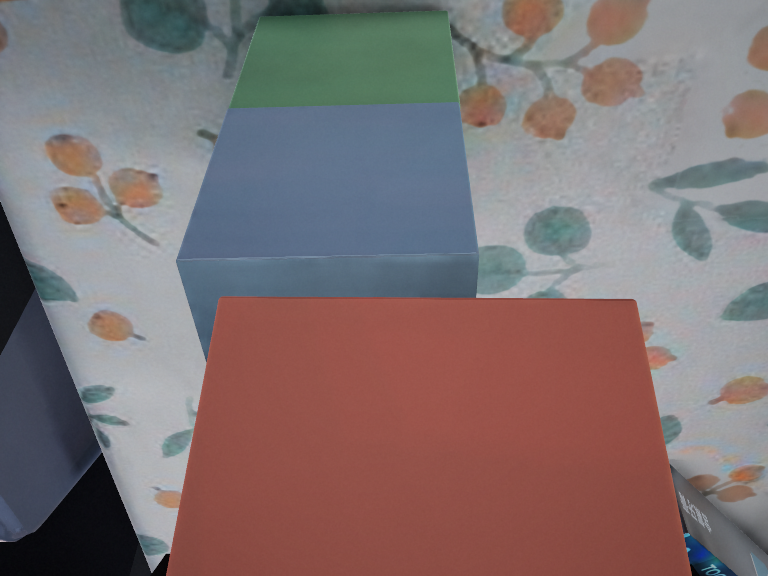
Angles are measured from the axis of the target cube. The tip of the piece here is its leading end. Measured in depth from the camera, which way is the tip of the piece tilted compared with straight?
Toward the camera

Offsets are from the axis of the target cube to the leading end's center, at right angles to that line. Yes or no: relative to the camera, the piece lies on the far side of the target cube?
No

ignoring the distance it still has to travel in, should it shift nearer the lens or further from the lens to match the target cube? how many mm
further from the lens, 26 mm

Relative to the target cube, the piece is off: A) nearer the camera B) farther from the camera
A

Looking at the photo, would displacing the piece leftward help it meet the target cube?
Yes
